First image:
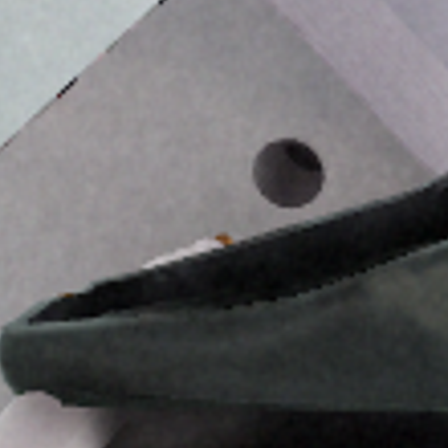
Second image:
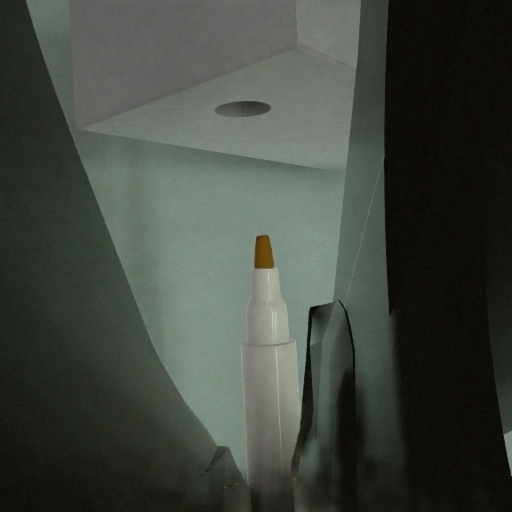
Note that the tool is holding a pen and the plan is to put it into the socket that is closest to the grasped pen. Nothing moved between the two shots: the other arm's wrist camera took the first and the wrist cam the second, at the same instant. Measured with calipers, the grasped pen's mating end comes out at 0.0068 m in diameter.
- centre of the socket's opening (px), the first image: [288, 173]
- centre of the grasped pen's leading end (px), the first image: [224, 241]
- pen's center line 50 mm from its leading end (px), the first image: [71, 409]
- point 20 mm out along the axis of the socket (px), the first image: [245, 225]
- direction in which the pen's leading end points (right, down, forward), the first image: [0.08, -0.28, 0.96]
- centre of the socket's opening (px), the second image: [242, 109]
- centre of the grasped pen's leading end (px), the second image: [262, 235]
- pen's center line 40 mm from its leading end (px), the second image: [275, 480]
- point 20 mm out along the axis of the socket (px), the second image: [249, 236]
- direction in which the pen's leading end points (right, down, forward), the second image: [-0.05, -1.00, -0.01]
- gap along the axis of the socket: 20 mm
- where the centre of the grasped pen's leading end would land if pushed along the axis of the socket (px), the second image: [255, 113]
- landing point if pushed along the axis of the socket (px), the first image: [268, 189]

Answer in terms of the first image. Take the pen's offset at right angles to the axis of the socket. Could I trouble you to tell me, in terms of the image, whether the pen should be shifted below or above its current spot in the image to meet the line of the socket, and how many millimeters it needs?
Above, 2 mm

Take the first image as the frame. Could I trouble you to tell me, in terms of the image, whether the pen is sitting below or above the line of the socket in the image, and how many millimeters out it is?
Below, 2 mm

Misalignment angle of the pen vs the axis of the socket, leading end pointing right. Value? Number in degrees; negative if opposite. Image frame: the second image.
0

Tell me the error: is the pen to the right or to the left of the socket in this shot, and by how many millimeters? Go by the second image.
To the right, 2 millimeters

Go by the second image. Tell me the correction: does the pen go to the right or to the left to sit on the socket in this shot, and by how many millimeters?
To the left, 2 millimeters
